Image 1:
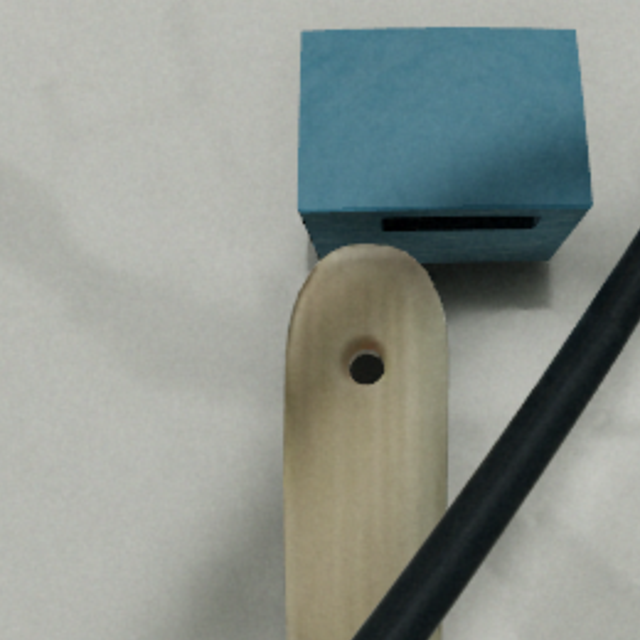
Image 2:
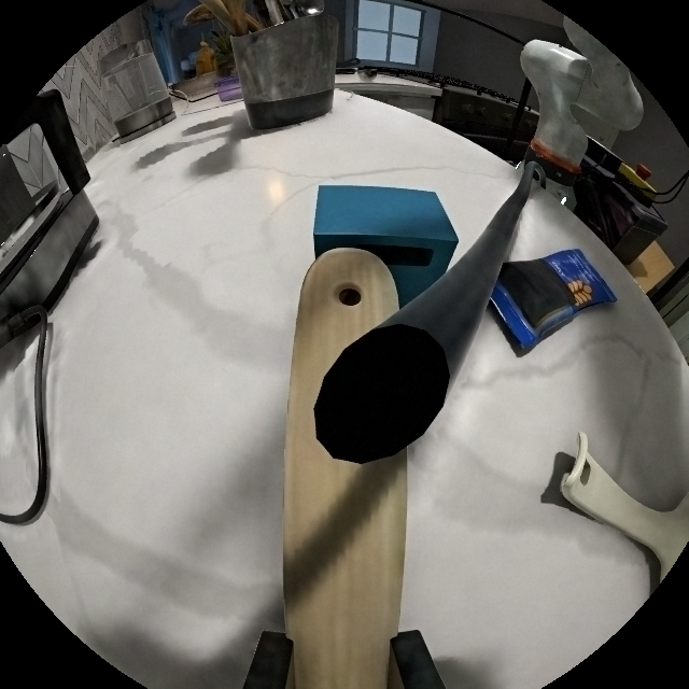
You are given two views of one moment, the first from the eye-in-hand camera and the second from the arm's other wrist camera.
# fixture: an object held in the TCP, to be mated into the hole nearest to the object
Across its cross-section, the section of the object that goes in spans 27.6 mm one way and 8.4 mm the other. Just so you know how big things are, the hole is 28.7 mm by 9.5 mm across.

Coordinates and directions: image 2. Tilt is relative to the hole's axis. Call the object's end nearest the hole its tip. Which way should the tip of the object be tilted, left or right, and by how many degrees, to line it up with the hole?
Left, 3 degrees

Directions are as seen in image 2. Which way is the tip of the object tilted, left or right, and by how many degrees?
Right, 3 degrees

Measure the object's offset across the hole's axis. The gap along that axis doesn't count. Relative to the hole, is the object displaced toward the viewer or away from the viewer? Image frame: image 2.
Toward the viewer

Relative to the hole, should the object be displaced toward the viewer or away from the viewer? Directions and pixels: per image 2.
Away from the viewer

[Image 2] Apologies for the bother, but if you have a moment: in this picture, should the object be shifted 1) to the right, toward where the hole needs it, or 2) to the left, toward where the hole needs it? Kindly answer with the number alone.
1

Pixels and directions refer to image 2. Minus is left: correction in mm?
14.9 mm

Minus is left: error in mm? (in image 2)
-14.9 mm

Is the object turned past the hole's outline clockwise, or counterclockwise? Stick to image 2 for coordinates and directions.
clockwise

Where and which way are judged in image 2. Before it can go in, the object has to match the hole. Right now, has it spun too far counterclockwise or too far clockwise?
clockwise
